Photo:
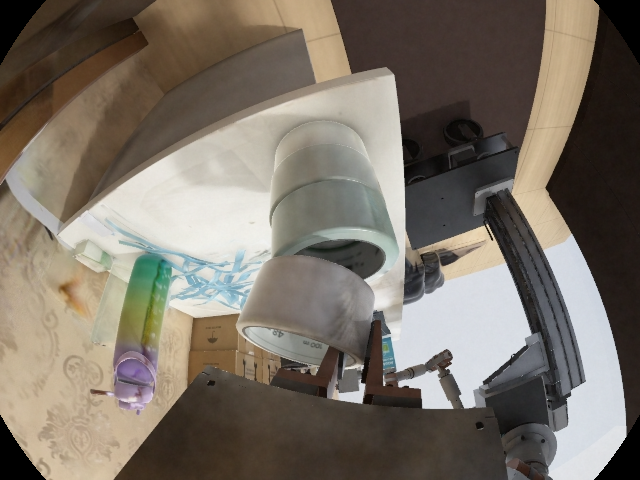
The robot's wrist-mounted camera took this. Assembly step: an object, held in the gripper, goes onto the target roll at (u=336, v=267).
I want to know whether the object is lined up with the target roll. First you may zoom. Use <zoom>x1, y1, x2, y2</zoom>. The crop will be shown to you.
<zoom>180, 160, 450, 430</zoom>
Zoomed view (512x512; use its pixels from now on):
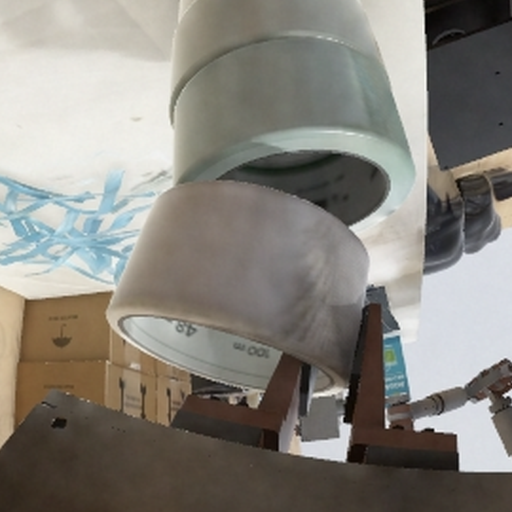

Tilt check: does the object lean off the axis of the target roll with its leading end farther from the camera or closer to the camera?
farther

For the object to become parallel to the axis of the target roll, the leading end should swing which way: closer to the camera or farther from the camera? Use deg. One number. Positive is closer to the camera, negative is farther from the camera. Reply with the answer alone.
+7
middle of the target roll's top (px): (296, 203)
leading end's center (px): (257, 248)
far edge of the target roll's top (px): (297, 249)
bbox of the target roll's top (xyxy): [172, 129, 416, 250]
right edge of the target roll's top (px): (414, 188)
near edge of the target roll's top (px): (294, 131)
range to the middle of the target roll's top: 20.3 cm
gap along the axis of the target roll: 19.8 mm
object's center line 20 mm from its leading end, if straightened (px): (261, 295)
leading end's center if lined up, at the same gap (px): (302, 246)
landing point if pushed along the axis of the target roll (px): (253, 204)
